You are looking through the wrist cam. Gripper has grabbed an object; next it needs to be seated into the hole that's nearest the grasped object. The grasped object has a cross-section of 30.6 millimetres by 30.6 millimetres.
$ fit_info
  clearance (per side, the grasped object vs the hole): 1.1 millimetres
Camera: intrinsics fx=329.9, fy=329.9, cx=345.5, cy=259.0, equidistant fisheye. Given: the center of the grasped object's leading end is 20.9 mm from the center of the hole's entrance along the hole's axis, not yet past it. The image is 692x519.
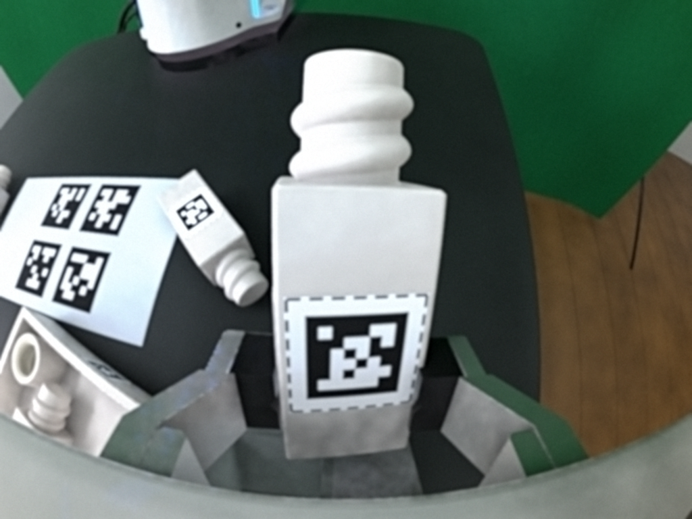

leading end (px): (339, 416)
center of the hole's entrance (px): (268, 468)
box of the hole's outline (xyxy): [200, 431, 324, 513]
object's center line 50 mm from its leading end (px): (346, 240)
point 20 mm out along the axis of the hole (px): (264, 417)
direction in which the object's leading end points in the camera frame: [-0.04, 0.96, 0.28]
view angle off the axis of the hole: 46°
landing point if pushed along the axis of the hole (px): (336, 468)
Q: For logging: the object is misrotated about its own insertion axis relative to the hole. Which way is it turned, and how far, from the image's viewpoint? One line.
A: counterclockwise 10 degrees
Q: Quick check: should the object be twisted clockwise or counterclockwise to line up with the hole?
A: clockwise
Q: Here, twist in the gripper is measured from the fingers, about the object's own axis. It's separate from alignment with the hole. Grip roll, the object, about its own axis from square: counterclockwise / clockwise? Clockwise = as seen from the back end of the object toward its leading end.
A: counterclockwise
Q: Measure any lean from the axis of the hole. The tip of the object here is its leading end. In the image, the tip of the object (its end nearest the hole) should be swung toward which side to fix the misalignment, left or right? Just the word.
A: left
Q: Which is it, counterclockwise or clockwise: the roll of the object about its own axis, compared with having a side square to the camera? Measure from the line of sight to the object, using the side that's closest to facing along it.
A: counterclockwise
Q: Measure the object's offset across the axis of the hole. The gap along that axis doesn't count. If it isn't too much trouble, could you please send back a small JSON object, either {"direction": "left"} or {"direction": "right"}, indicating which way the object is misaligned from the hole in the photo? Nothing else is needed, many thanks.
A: {"direction": "right"}
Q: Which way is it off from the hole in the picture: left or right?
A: Right
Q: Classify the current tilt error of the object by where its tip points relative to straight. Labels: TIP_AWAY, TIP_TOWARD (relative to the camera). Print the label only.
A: TIP_AWAY
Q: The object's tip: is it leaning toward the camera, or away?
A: away
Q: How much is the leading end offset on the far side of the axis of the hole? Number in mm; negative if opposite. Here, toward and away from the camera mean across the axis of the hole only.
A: 0.1
